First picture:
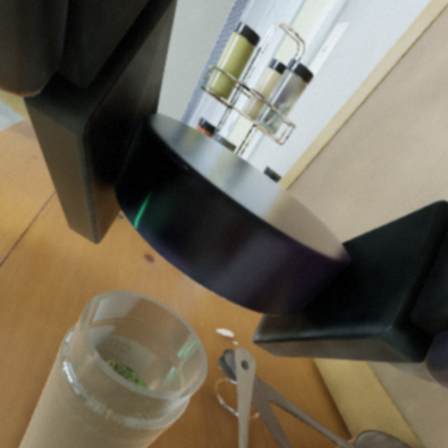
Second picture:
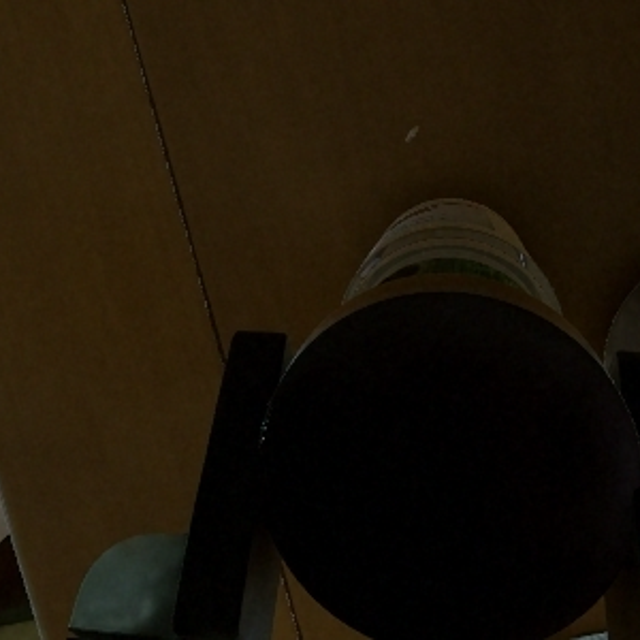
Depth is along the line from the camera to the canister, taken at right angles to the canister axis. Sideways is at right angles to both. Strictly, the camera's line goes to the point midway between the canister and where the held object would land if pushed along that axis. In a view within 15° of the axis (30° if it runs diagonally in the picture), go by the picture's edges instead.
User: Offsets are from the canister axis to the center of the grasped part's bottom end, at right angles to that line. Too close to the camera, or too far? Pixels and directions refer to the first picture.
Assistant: Too close.
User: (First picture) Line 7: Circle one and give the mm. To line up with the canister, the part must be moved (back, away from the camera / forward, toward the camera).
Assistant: Back, away from the camera, 1.9 mm
